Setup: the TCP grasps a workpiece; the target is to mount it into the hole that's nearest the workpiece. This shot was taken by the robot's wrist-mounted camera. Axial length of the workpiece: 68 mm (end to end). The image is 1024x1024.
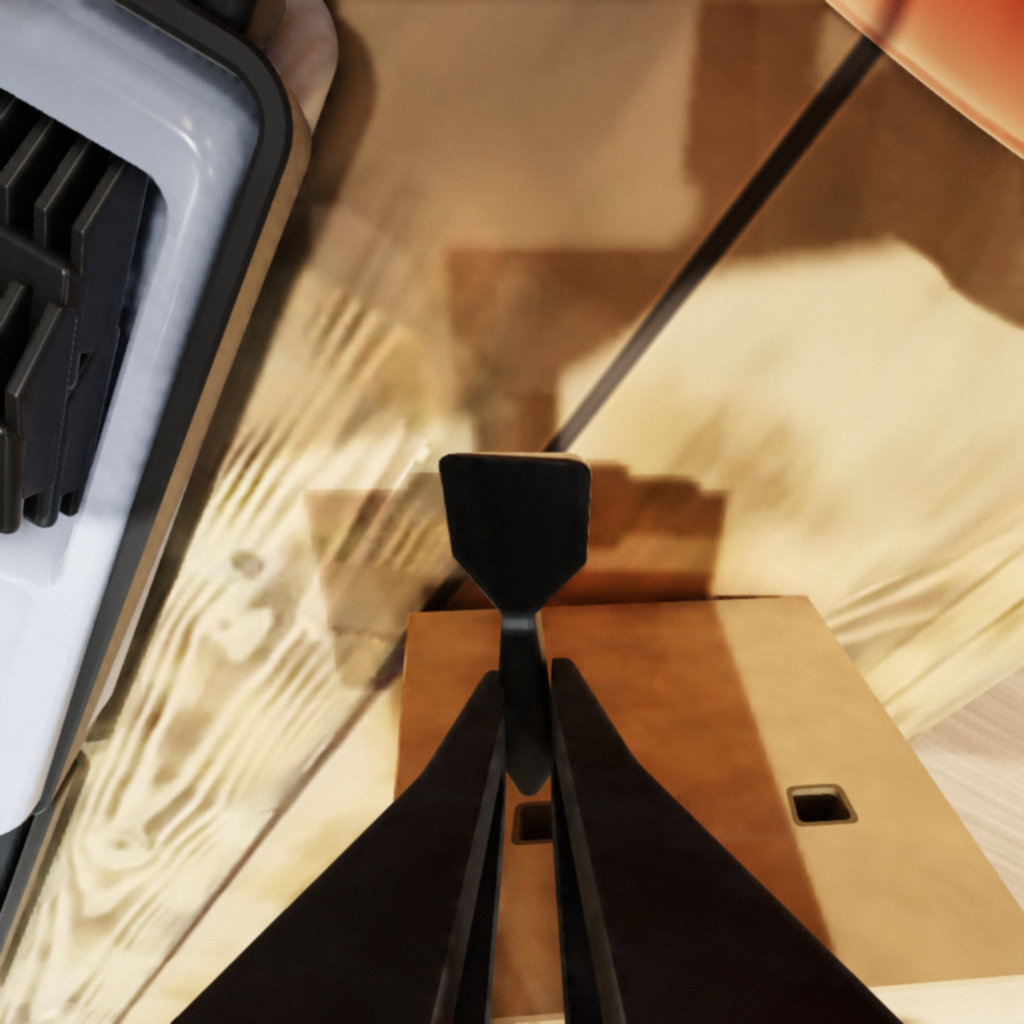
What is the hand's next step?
Tilt the workpiece's back end 3° right, pivoting on its leading end. Shift the workpiece 2.6 mm right and 4.3 mm away from the camera. Then slide it straight in.
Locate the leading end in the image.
[531, 787]
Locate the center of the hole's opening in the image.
[543, 821]
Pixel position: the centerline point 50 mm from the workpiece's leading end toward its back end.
[520, 559]
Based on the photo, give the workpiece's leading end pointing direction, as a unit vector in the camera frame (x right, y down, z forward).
[0.05, 0.84, 0.54]
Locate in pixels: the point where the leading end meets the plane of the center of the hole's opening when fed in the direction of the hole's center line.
[529, 841]
